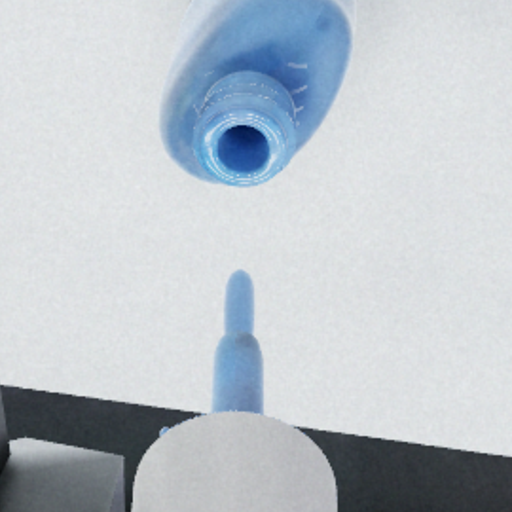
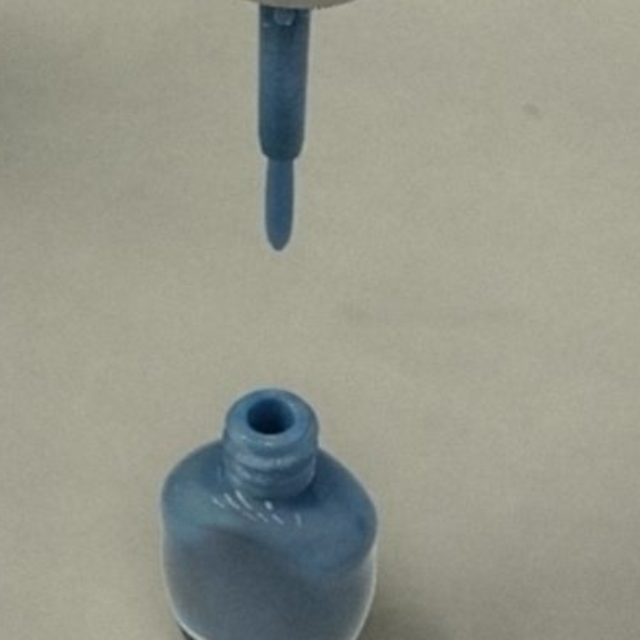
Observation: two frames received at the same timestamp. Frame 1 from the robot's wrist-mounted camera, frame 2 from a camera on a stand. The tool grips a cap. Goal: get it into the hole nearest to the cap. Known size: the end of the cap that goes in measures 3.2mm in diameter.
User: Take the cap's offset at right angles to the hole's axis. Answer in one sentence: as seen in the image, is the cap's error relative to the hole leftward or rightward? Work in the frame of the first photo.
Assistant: Its error is rightward.

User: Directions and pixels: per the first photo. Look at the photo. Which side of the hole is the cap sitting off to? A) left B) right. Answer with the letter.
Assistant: B

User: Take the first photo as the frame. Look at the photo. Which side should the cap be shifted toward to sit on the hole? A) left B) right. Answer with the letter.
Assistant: A

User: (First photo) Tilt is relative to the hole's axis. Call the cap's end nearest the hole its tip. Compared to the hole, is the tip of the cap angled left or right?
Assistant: Left.

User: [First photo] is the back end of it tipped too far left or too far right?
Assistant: right

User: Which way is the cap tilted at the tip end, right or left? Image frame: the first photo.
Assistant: Left
